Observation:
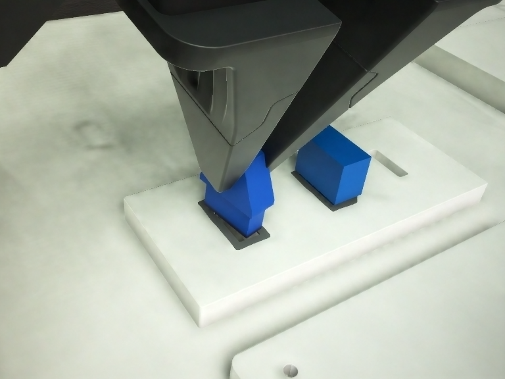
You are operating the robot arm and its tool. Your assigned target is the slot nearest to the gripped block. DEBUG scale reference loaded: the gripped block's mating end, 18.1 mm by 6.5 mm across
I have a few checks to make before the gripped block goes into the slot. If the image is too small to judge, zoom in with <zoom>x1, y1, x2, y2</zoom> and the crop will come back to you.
<zoom>160, 150, 280, 270</zoom>
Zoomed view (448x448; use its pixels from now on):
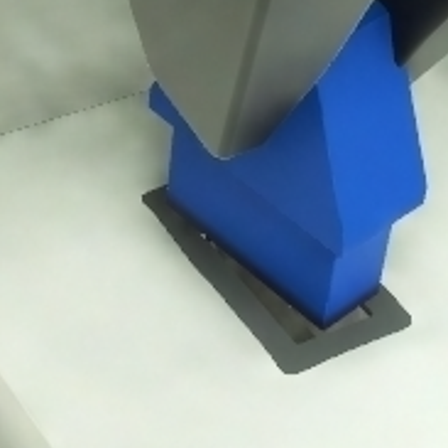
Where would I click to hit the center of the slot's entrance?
(272, 257)
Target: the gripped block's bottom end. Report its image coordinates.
(270, 247)
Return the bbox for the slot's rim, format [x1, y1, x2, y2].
[173, 176, 376, 346]
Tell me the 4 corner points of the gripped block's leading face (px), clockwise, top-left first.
(165, 203), (222, 169), (379, 293), (322, 331)
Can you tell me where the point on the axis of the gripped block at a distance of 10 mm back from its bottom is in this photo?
(284, 156)
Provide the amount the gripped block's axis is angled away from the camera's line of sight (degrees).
45
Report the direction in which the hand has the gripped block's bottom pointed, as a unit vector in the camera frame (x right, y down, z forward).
[-0.13, 0.73, 0.67]
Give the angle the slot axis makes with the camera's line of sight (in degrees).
49
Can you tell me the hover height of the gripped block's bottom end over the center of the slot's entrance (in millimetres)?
1.2
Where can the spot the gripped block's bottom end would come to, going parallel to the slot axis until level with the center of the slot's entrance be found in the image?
(269, 258)
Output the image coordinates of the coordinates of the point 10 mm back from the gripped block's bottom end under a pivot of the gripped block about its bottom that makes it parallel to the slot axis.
(279, 150)
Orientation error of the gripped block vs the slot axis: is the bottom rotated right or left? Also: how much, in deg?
2 deg left
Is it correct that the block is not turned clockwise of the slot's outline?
Yes
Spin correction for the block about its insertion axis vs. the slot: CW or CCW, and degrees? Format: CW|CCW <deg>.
CW 14
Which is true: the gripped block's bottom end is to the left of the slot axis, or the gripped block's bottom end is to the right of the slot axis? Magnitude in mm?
0.2 mm left
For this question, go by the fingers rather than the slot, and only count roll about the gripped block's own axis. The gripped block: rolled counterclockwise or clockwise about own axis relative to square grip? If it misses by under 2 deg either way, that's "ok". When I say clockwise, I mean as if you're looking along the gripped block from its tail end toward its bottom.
Counterclockwise
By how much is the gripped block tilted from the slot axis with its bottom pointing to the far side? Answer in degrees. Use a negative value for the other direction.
4
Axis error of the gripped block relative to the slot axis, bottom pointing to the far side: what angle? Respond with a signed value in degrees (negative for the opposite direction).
4
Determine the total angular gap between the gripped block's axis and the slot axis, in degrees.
5
